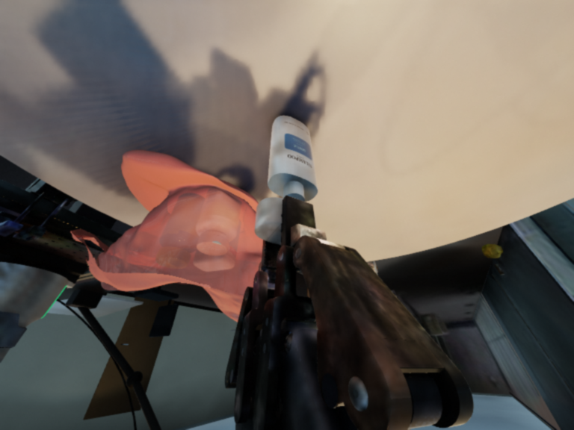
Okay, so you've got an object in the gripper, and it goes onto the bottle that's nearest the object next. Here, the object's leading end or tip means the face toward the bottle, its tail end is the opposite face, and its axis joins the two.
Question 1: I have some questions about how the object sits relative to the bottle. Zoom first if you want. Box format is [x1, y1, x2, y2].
[230, 160, 330, 260]
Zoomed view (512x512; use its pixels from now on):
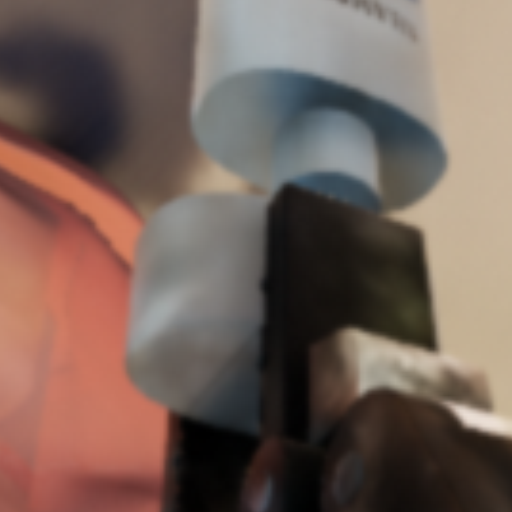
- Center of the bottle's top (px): [324, 210]
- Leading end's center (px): [288, 271]
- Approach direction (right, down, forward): [-0.01, -0.79, 0.61]
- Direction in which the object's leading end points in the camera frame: [-0.02, -0.79, 0.61]
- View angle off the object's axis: 52°
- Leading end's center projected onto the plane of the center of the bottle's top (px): [287, 186]
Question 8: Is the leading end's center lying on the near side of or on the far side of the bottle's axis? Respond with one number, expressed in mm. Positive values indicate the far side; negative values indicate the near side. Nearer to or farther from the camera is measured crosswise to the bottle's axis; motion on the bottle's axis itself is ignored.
-5.9
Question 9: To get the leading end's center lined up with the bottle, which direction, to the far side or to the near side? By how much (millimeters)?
Far side, 5.9 mm
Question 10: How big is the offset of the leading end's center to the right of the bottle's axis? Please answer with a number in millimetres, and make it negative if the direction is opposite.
-5.8
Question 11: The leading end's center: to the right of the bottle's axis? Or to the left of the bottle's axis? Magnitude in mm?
Left, 5.8 mm
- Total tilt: 1°
